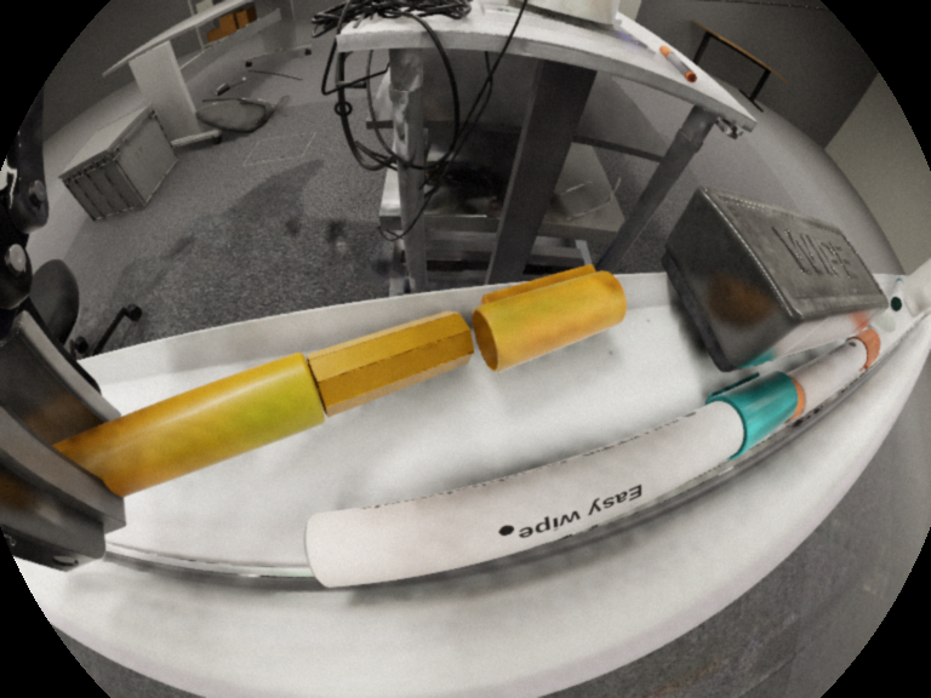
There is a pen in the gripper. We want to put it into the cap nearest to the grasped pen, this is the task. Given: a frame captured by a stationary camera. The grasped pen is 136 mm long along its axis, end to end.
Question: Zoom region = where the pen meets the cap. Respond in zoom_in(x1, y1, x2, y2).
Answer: zoom_in(280, 160, 520, 400)
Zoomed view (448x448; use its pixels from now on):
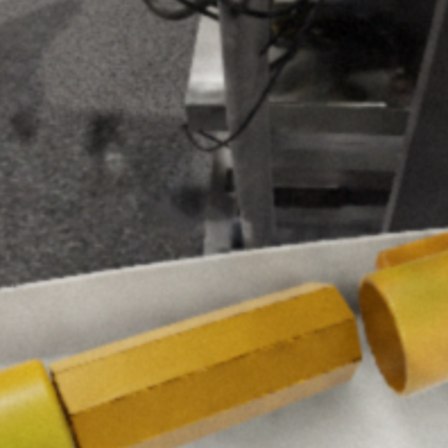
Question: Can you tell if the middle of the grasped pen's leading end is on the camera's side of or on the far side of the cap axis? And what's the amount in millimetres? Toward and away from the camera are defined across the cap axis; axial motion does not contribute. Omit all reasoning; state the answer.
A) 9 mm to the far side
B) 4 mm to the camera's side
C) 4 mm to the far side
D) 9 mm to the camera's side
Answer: C
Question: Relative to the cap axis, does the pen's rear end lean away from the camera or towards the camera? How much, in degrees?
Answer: Towards, 18°
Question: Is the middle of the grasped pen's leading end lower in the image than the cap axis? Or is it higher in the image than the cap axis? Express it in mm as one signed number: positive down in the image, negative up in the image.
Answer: -3
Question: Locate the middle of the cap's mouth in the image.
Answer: (382, 337)
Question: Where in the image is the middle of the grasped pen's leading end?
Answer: (331, 330)
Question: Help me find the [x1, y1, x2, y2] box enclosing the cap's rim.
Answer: [359, 281, 406, 392]
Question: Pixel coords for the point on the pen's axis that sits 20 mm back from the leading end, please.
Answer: (191, 379)
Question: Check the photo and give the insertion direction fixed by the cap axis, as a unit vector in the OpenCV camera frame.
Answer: [0.93, -0.31, 0.21]
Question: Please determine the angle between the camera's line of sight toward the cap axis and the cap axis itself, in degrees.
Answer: 75°
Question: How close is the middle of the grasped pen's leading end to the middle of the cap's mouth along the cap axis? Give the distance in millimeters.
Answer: 5 mm
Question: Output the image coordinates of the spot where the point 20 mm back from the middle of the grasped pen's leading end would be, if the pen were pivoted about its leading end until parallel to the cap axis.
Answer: (184, 378)
